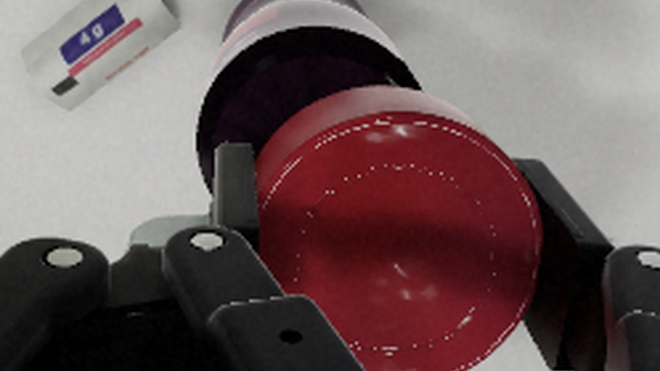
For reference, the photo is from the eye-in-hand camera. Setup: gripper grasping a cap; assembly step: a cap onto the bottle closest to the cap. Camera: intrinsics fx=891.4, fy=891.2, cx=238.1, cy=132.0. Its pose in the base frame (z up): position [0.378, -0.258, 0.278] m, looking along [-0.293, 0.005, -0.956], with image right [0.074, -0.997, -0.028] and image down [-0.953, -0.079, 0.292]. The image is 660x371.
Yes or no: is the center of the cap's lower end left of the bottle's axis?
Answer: No

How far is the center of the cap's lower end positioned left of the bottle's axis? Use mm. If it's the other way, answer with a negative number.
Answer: -8.2

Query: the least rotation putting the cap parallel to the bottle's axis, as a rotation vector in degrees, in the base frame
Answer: [-2, -2, 0]

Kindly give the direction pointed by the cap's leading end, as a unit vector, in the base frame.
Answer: [-0.04, 0.03, -1.00]

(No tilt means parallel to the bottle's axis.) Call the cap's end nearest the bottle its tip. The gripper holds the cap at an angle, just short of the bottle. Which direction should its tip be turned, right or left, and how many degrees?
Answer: Right, 2 degrees

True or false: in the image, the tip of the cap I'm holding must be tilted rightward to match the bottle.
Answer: True

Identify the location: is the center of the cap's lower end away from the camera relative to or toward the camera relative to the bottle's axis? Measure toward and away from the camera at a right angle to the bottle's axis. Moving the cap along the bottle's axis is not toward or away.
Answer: Away

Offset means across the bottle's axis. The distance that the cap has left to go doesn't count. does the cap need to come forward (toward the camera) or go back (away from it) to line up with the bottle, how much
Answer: forward, 8.5 mm
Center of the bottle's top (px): (317, 160)
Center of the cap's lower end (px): (375, 217)
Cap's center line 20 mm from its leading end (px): (394, 259)
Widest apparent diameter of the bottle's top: 214 px
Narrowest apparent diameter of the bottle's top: 201 px
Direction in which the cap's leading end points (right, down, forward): [0.00, -0.25, 0.97]
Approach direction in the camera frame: [0.03, -0.29, 0.96]
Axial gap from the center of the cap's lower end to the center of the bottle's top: 14.1 mm
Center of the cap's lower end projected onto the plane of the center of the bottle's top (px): (367, 190)
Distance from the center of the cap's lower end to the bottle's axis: 11.9 mm
